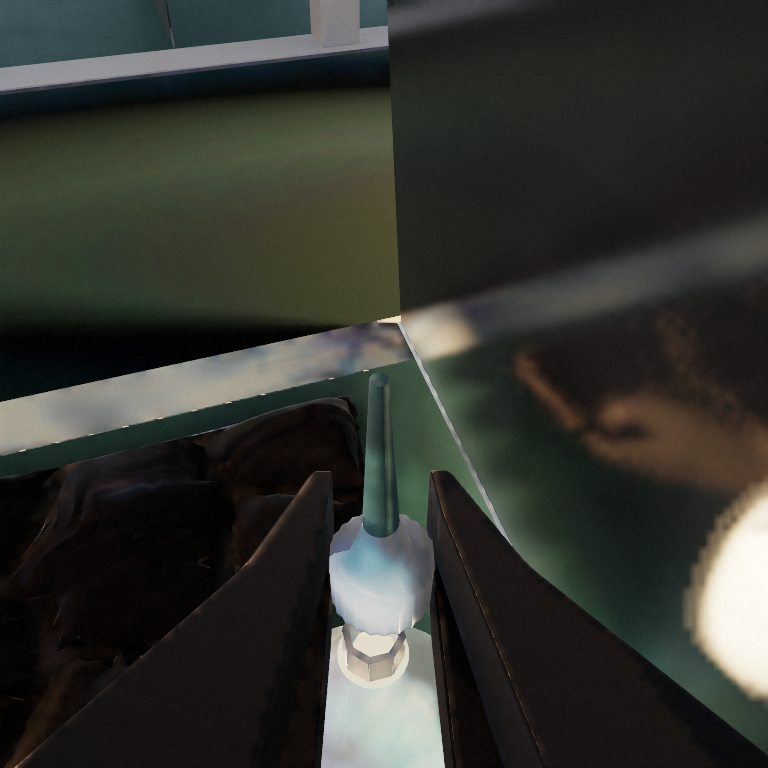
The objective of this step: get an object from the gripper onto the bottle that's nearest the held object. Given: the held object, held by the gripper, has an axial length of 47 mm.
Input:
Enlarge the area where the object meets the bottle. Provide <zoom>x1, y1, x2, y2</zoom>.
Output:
<zoom>250, 338, 680, 768</zoom>
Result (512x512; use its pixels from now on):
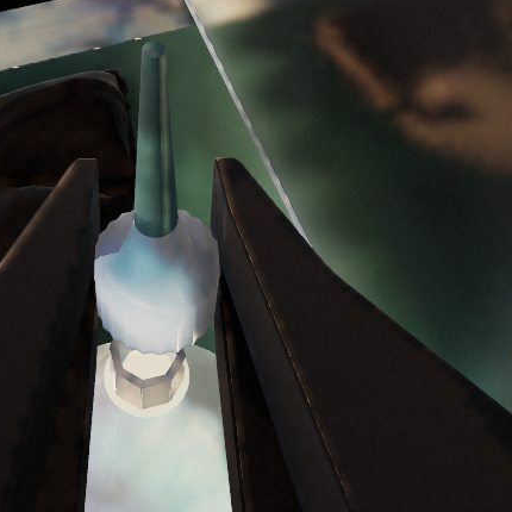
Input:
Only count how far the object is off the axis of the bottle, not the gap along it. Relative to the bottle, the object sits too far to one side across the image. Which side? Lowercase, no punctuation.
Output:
right
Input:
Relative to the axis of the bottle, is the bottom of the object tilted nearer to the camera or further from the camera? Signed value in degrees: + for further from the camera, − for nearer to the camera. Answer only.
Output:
+1
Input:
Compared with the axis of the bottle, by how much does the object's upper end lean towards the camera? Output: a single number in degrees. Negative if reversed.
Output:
+1
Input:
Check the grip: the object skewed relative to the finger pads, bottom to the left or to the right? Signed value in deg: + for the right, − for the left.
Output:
+1
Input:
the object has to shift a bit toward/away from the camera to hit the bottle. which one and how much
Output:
away, 7.5 mm
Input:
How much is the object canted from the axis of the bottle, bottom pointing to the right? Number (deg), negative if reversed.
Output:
+1
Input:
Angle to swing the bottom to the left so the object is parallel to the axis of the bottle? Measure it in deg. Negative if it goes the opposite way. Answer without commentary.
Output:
+1
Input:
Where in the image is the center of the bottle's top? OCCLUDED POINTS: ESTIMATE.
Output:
(147, 351)
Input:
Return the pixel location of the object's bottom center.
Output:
(156, 297)
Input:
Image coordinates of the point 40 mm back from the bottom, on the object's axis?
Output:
(153, 96)
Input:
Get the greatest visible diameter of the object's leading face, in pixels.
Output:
124 px
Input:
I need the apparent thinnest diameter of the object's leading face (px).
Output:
113 px
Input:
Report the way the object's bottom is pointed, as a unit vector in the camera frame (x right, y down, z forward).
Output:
[0.01, 0.69, 0.72]
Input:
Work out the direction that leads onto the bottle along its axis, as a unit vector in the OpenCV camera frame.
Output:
[-0.02, 0.71, 0.70]
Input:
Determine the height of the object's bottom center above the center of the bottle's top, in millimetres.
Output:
29.9 mm
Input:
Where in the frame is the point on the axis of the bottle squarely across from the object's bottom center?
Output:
(149, 248)
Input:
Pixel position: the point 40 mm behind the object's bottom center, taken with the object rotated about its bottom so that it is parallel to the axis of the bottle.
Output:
(164, 89)
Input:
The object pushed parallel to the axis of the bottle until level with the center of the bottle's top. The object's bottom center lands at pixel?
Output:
(153, 397)
